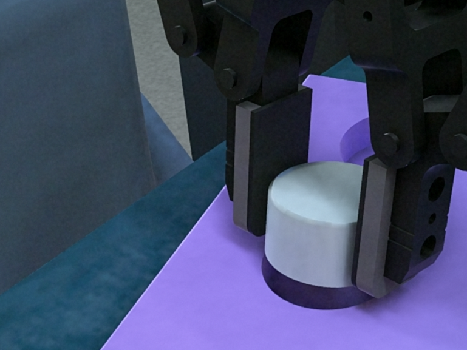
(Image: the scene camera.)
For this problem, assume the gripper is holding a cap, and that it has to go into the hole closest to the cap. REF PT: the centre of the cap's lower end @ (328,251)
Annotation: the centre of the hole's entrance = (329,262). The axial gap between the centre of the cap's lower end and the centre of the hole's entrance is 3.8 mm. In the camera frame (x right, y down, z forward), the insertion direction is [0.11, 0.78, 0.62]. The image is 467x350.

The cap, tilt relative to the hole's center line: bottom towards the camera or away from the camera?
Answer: Towards

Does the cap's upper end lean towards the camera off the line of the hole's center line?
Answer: No

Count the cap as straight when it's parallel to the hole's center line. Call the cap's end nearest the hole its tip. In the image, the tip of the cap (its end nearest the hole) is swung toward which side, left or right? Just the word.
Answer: left

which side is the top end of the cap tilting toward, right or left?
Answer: right

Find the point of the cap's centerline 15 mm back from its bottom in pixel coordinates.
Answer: (333,201)

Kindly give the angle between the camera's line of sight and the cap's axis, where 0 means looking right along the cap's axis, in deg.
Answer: 58°

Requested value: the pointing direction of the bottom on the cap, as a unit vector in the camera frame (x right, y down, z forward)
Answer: [-0.02, 0.86, 0.51]

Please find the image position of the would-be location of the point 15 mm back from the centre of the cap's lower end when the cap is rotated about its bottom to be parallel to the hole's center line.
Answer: (326,206)

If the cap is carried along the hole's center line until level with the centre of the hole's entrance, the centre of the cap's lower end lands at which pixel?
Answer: (329,262)
